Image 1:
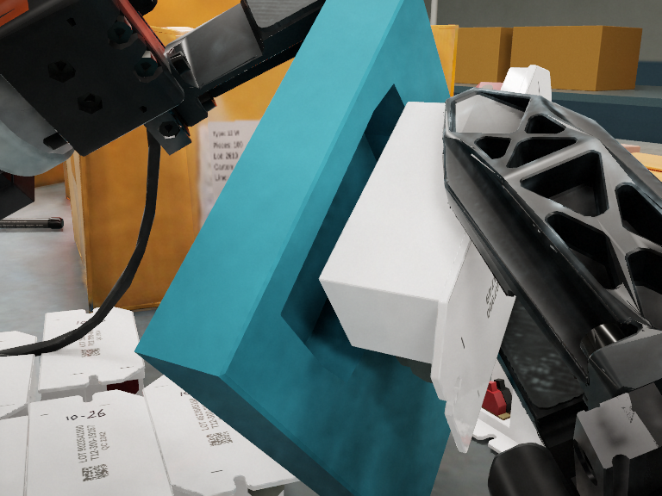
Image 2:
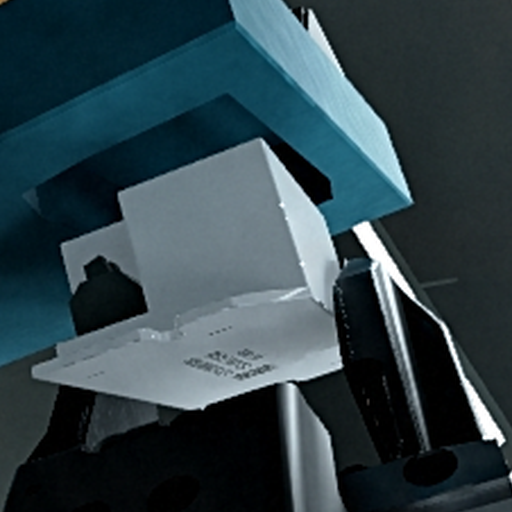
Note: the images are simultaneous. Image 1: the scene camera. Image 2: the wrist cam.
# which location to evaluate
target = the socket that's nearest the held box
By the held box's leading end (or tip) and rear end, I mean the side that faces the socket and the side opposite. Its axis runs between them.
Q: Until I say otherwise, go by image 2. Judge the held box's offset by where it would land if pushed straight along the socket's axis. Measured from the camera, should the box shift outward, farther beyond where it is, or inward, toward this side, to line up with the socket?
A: Inward
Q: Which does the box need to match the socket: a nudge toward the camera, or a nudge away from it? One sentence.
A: It needs a nudge toward the camera.
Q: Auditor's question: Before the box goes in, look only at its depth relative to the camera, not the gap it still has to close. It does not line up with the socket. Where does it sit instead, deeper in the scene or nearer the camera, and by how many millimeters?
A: Deeper in the scene, 6.0 mm
